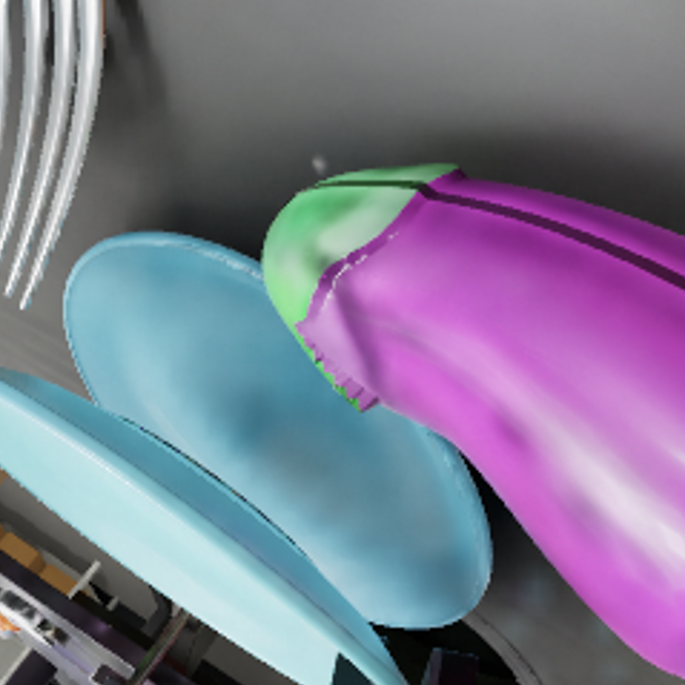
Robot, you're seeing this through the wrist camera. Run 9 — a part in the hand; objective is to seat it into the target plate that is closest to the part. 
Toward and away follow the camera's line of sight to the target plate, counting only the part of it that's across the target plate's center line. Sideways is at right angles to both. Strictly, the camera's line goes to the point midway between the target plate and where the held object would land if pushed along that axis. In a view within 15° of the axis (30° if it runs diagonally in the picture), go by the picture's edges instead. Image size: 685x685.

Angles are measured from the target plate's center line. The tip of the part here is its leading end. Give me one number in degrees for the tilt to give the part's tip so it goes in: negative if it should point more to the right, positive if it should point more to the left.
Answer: -3.9°
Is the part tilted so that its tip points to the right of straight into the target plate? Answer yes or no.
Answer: no
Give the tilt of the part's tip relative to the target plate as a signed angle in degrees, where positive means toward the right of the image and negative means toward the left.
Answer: -3.9°
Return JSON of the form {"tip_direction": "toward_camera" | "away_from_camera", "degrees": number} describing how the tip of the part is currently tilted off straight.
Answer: {"tip_direction": "toward_camera", "degrees": 9.4}
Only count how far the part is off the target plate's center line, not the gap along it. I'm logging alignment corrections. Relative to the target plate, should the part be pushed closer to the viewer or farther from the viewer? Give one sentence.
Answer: It should be pushed farther from the viewer.
